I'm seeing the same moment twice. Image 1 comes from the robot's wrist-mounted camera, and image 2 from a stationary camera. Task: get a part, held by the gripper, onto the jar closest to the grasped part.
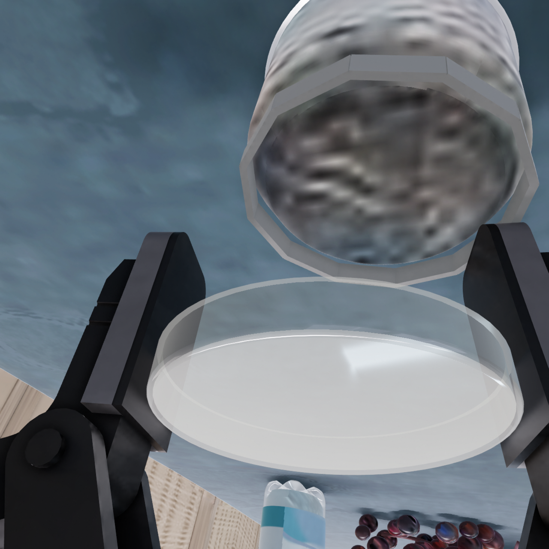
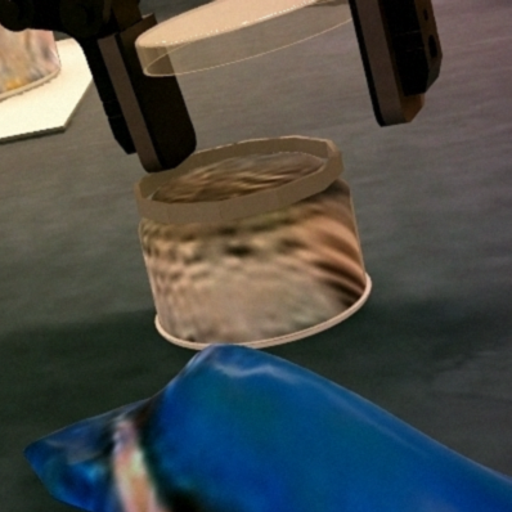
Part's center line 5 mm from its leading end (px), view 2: (251,16)
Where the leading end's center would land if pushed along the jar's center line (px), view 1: (341,251)
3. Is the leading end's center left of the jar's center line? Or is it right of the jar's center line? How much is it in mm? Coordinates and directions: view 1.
Left, 6 mm
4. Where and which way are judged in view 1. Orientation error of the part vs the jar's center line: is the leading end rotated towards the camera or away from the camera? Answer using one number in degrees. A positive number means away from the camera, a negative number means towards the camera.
0
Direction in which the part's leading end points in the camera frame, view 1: [0.08, -0.79, 0.61]
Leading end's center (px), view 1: (326,380)
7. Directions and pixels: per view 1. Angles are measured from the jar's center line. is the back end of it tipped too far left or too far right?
right
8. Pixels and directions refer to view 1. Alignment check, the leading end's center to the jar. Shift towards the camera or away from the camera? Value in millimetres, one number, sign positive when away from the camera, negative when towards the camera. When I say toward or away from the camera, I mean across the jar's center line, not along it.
-14
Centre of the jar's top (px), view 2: (234,169)
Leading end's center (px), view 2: (256,35)
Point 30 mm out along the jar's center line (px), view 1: (369,346)
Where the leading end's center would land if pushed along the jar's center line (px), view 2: (278,148)
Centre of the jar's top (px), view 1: (377,203)
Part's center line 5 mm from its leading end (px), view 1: (326,408)
